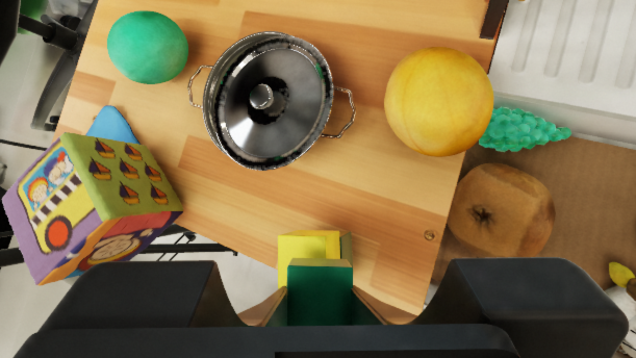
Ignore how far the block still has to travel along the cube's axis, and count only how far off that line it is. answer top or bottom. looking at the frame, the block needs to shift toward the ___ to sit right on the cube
top

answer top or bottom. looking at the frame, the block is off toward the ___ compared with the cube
bottom

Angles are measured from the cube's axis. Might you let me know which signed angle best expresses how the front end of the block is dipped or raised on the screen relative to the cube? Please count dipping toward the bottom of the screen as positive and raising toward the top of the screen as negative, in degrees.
+5°

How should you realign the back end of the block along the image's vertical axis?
Tilt it down

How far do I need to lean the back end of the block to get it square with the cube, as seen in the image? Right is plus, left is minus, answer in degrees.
-20°

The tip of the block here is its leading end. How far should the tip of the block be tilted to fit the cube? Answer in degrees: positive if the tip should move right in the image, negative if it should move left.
+20°

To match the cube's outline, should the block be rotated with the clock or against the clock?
against

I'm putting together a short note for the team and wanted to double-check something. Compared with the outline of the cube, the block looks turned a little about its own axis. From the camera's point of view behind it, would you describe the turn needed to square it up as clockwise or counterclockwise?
Counterclockwise

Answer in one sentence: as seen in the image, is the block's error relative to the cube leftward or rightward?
Its error is rightward.

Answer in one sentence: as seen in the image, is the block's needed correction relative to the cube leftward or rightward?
Its needed correction is leftward.

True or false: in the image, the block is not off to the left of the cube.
True

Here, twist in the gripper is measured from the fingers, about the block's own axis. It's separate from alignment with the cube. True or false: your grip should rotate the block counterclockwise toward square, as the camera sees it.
True

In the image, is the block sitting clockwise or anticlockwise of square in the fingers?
clockwise
